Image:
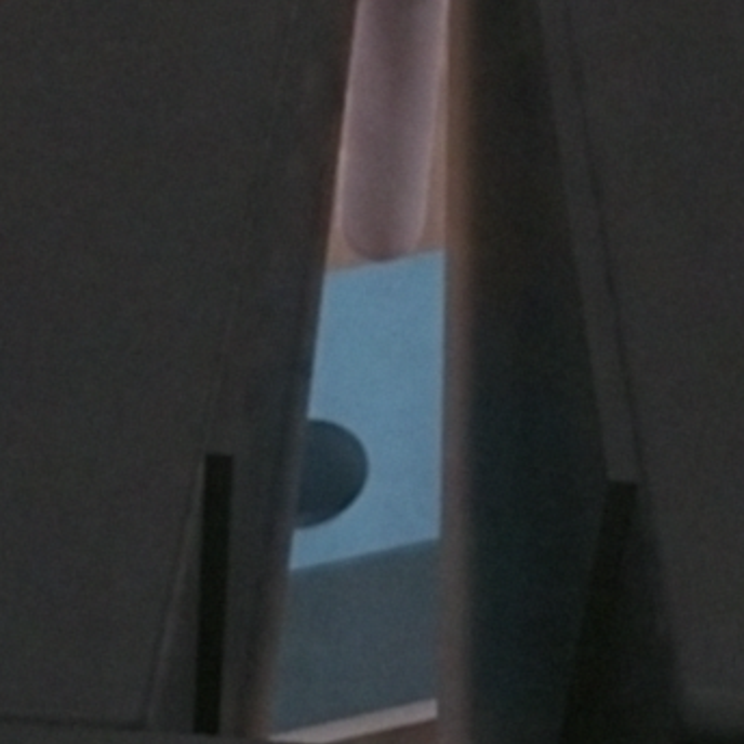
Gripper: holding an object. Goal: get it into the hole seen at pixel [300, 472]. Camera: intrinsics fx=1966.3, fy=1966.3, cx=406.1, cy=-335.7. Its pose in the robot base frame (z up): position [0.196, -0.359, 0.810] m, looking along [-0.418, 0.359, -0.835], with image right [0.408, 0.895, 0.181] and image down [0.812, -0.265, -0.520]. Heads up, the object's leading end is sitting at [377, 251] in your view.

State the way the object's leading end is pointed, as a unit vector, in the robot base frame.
[0.51, -0.15, -0.85]
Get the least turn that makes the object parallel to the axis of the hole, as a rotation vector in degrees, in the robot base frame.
[7, -5, 5]
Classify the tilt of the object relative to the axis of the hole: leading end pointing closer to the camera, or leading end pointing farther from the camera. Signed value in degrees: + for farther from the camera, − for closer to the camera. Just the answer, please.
+2
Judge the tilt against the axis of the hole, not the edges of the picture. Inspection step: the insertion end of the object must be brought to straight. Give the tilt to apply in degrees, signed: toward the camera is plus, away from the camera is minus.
2°
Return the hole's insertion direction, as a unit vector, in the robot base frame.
[0.59, 0.00, -0.81]
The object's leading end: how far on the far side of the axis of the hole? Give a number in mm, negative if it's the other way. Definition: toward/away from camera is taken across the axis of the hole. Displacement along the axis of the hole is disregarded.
-6.3
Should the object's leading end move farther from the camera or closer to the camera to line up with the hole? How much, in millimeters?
farther, 6.3 mm
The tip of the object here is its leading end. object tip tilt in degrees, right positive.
-10
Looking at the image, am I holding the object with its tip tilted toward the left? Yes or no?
Yes
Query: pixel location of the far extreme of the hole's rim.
[294, 419]
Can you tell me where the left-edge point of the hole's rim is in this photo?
[231, 484]
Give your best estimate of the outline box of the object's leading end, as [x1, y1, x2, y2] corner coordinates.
[341, 226, 413, 277]
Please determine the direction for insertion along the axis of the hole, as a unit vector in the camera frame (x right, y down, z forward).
[0.09, 0.90, 0.43]
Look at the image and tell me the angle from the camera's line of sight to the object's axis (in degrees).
47°
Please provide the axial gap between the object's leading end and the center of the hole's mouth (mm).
27.7 mm
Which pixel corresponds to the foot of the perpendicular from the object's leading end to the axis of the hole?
[258, 214]
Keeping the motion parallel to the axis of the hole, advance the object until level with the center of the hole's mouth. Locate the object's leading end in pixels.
[411, 515]
